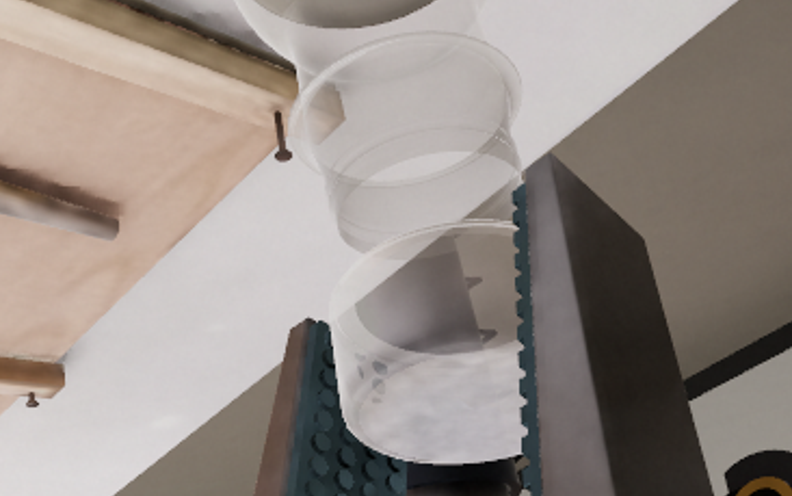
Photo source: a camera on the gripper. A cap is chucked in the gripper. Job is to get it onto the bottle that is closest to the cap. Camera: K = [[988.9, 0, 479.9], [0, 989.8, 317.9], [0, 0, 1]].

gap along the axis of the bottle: 20.8 mm
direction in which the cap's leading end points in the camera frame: [-0.12, -0.83, 0.54]
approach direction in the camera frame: [-0.24, -0.88, 0.42]
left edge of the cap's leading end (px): (332, 321)
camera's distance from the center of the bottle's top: 16.9 cm
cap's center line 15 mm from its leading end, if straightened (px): (483, 383)
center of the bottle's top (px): (427, 194)
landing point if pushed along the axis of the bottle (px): (433, 192)
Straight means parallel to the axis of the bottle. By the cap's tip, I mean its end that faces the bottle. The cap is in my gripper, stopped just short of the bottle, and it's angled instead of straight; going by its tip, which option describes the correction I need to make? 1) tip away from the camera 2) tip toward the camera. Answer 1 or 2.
2
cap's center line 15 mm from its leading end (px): (472, 380)
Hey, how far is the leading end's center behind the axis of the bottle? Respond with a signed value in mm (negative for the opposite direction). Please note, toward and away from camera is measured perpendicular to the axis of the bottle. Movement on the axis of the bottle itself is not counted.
-0.3
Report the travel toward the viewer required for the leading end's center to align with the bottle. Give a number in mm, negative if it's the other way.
-0.3
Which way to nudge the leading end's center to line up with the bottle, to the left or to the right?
left
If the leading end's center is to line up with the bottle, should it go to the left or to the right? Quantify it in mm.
1.0 mm left
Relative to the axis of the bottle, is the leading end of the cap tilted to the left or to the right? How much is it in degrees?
6° right
